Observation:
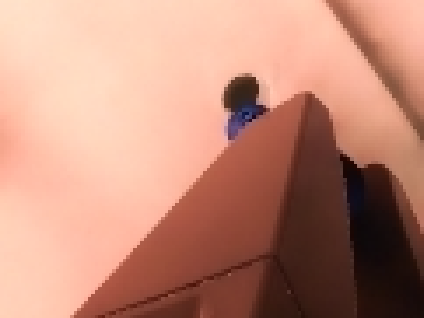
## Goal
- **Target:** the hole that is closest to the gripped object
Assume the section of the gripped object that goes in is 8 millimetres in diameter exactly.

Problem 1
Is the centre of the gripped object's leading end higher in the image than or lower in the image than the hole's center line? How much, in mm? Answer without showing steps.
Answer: 2.5 mm lower

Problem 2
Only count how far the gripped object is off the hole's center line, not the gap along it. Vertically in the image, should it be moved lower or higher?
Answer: Higher

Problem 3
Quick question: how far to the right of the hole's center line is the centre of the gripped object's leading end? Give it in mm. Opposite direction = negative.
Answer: -1.6
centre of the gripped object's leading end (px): (249, 125)
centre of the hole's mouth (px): (247, 99)
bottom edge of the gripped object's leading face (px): (248, 149)
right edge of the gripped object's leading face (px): (273, 123)
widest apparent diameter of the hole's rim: 49 px
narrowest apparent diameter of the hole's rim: 48 px
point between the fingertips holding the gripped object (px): (312, 146)
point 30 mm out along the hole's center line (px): (277, 125)
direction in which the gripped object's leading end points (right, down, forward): [-0.29, -0.21, 0.93]

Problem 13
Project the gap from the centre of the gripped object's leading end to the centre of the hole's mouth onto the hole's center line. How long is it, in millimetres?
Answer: Hard to tell when looking along the axis: probably 7 to 20 mm. A look from the side would settle it.
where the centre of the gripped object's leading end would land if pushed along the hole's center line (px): (238, 112)
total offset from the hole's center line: 3.0 mm
